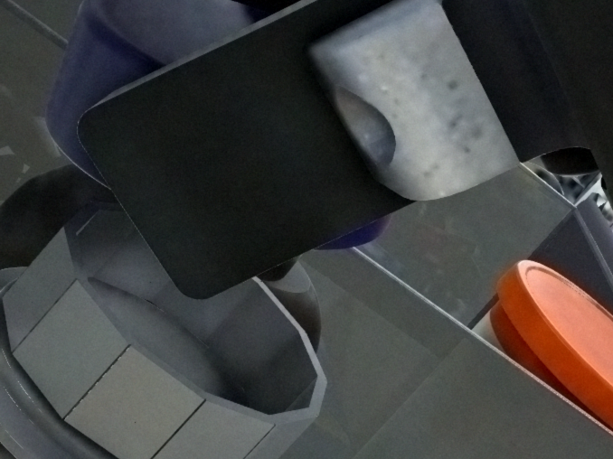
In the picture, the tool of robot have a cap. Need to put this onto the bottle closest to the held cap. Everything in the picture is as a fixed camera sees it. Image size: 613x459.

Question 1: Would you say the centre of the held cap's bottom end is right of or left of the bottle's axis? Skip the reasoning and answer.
Left
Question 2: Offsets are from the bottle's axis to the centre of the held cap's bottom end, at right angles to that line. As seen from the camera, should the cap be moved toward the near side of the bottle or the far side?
near
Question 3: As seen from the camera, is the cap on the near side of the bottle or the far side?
far
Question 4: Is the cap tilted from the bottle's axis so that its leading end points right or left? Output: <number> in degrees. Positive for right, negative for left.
19.2
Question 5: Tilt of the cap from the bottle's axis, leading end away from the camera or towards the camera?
Away
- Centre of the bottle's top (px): (205, 308)
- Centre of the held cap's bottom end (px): (226, 163)
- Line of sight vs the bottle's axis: 65.6 degrees
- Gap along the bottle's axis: 11 mm
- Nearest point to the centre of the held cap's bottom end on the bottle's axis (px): (265, 240)
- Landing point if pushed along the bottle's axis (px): (170, 227)
